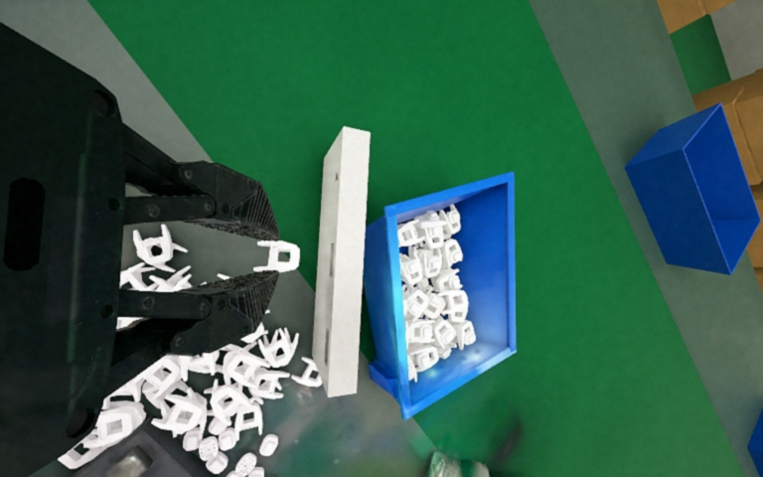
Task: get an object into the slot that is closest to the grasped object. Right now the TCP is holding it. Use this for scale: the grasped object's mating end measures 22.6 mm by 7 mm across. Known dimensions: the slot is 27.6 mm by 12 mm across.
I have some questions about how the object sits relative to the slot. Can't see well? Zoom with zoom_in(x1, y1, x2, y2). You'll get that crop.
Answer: zoom_in(250, 210, 370, 330)
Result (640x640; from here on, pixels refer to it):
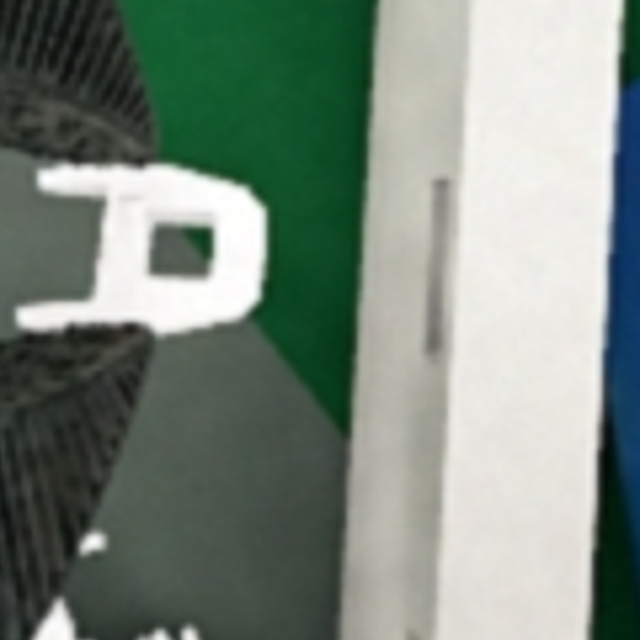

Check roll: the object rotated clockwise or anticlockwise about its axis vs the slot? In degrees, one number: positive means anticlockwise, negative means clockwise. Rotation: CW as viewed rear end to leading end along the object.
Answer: 17.0

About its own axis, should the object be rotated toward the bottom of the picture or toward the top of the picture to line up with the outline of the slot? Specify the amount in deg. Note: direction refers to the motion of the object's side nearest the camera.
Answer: Down, 17.0°

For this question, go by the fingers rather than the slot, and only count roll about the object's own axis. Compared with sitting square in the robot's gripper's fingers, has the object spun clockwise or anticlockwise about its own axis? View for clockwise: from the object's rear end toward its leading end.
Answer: Anticlockwise

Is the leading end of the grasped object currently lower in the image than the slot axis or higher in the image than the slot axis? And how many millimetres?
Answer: Higher, 1.5 mm

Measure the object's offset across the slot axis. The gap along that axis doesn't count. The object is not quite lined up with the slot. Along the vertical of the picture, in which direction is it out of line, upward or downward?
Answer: Upward

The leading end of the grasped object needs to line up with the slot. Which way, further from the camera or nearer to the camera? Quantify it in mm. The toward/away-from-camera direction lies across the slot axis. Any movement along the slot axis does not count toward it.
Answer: Can't tell exactly from this view: somewhere between 0.0 mm and 17.0 mm further. I'd look again from closer, or from another side.

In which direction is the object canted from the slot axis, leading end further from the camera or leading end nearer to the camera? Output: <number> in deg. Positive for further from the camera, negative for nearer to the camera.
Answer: -13.2

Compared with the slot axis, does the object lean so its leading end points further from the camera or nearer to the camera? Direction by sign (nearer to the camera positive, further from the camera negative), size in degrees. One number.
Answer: 13.2

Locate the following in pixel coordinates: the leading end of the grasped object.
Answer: (261, 253)

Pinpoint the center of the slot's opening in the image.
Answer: (436, 270)

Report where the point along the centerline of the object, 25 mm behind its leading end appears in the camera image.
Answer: (67, 246)

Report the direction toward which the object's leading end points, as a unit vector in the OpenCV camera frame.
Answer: [0.99, 0.05, 0.15]

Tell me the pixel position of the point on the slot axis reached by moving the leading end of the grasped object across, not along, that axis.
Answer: (253, 264)

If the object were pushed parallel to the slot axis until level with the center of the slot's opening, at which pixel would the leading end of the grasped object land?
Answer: (453, 260)

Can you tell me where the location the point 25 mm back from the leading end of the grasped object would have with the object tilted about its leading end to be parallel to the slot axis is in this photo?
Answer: (60, 246)
